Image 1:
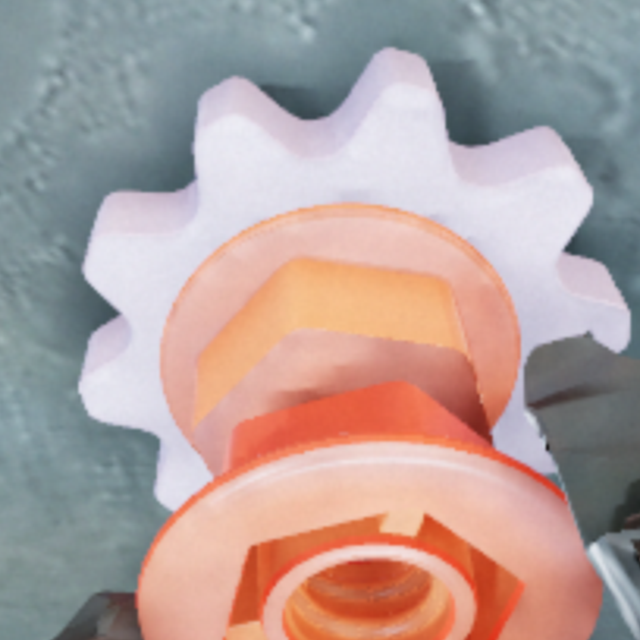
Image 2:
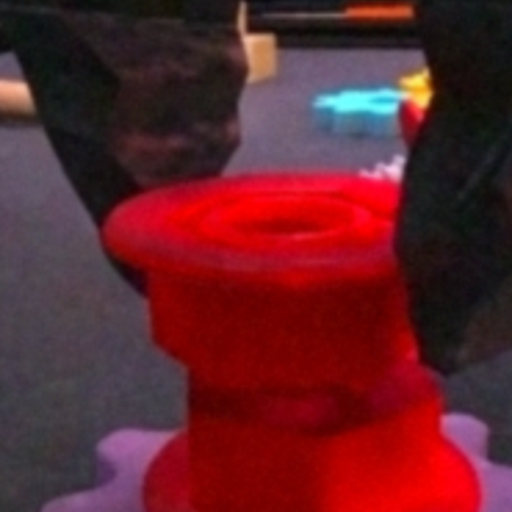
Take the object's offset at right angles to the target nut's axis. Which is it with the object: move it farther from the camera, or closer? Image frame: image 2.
Move it farther from the camera, 1 mm.

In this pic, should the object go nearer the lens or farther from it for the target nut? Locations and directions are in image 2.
Farther

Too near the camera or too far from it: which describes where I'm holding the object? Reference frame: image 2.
Too near the camera.

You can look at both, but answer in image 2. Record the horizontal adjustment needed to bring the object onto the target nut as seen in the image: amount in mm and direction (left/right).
2 mm right
